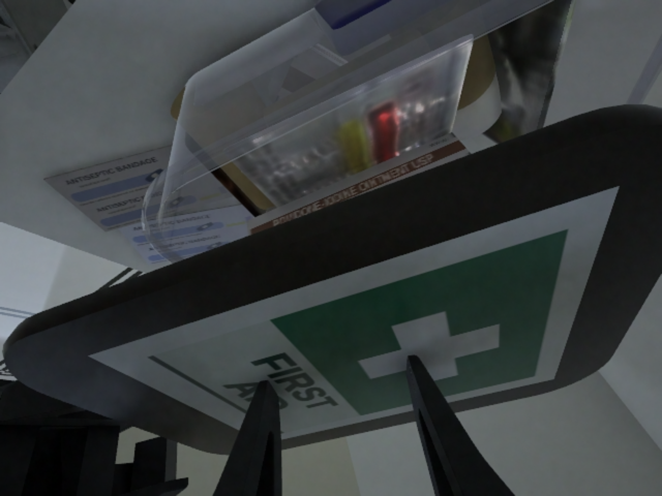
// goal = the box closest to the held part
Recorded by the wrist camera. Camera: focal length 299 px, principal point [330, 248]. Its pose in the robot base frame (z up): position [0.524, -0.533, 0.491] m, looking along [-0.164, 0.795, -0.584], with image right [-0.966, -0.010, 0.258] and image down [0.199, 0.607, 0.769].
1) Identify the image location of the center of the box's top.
[412, 216]
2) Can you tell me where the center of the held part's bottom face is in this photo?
[350, 358]
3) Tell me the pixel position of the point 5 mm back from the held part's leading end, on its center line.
[352, 372]
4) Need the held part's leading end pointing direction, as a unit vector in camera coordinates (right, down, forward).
[-0.08, -0.67, 0.74]
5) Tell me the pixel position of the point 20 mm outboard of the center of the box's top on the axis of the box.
[434, 253]
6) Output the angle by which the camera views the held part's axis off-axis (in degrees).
63.1°
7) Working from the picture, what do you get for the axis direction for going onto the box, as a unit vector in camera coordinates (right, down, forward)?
[-0.26, -0.77, 0.58]
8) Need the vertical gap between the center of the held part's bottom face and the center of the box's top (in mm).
44.2 mm
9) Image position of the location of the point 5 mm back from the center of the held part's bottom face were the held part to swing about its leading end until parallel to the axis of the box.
[354, 372]
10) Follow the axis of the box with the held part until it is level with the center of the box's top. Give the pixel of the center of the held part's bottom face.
[321, 262]
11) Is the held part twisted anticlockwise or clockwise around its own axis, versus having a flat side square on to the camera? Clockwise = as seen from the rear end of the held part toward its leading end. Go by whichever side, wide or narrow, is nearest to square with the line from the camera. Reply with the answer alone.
anticlockwise
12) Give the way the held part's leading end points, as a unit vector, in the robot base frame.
[-0.17, 0.18, -0.97]
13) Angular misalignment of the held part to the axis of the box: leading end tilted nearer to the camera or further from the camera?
further
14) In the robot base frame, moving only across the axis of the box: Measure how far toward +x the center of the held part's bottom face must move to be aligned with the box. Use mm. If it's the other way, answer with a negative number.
-40.1
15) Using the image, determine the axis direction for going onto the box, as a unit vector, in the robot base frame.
[0.00, 0.00, -1.00]
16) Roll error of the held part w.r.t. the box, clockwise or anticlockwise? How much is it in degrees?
clockwise, 0.8°
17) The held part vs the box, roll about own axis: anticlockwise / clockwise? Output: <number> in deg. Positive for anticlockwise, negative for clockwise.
-0.8
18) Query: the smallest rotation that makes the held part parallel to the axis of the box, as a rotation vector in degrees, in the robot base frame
[-10, -10, 0]
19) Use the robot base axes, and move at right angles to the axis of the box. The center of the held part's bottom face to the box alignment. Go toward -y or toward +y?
-y
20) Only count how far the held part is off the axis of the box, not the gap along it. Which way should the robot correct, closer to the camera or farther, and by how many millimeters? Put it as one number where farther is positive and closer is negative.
-4.9 mm
